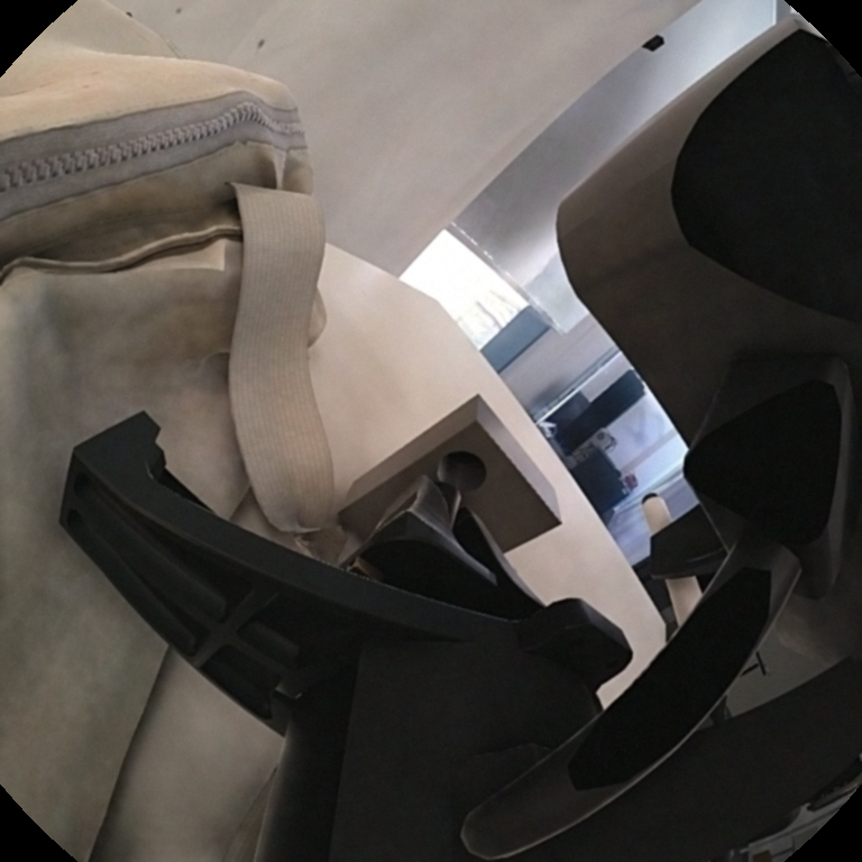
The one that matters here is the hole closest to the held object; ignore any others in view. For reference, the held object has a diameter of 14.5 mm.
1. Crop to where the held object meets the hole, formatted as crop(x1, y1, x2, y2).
crop(370, 420, 500, 550)
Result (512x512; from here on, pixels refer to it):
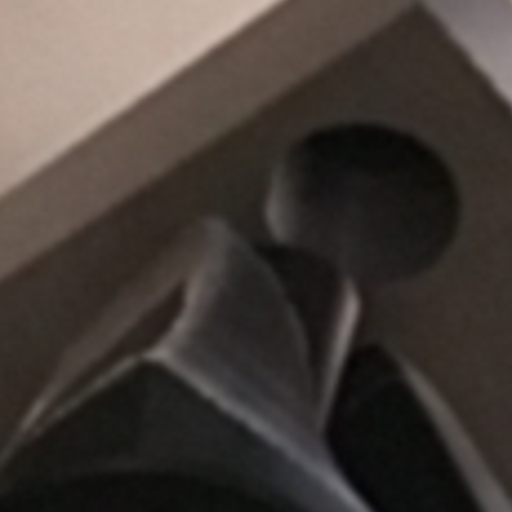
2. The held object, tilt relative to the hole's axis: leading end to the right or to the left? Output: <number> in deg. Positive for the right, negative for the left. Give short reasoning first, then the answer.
Leading end at [286, 295]
10 mm back along its center line: [263, 365]
If it were straight, that would be at [274, 358]
The difference has a component of 9.6 px to the left
At about 10.57 px/mm, that's 9.6 / 10.57 = 0.9 mm
Its back end leans asin(0.9 / 10) = 5° that way, so its leading end points to the right
So: +5
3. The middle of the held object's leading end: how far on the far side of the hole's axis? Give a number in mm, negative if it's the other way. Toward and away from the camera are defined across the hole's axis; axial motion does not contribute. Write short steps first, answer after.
Leading end at [286, 295], hole at [362, 207]
Gap along the axis ≈ 3.5 mm
Pushed straight in, it lands at [290, 275]
Its miss has a component of 77.8 px further from the camera
Scale that way ≈ 8.1 px/mm
Offset = 77.8 / 8.1 = 9.6 mm
So: +9.6
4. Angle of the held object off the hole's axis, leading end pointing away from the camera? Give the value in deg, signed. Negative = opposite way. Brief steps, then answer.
If it were straight, the held object would be seen about 38° from end-on
It's seen about 45° from end-on
Its back end leans 45 - 38 = 7° further from the camera, so its leading end points nearer to the camera
So: -7
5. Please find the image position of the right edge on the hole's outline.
[459, 221]
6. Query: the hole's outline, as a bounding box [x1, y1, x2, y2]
[264, 123, 460, 285]
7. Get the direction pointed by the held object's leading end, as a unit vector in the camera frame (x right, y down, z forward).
[0.23, -0.55, 0.80]
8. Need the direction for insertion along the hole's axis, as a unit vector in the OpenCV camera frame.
[0.14, -0.46, 0.88]
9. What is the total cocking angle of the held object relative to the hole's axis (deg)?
9
